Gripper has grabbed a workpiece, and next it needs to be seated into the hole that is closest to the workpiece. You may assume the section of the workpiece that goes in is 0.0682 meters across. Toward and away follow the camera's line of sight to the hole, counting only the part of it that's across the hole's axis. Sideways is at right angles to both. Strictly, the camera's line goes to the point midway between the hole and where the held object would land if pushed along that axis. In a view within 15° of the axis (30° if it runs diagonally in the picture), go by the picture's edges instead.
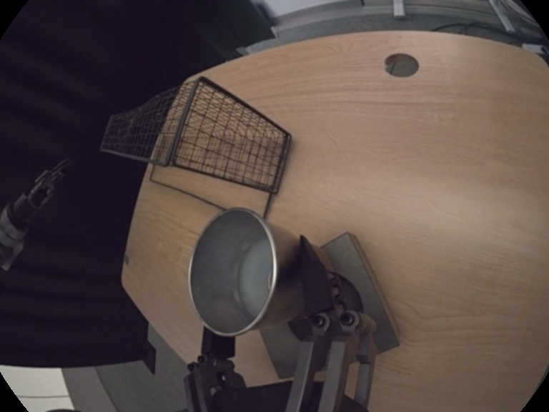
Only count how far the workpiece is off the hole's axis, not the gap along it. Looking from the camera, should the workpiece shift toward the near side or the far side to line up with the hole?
Near side
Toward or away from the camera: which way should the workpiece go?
Toward the camera
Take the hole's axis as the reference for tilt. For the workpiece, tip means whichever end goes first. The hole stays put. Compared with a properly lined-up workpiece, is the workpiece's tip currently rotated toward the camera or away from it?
The tip is rotated 3° toward the camera.
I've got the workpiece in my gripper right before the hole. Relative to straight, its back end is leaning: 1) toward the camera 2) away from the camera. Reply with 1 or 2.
2
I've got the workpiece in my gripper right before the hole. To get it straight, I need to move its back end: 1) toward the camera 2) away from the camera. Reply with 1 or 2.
1
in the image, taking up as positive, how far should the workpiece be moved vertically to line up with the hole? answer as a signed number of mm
-34 mm
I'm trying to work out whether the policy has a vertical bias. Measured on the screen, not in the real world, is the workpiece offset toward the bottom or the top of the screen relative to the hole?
Top
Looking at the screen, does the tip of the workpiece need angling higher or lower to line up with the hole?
Higher
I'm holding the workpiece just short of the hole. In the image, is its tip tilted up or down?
Down
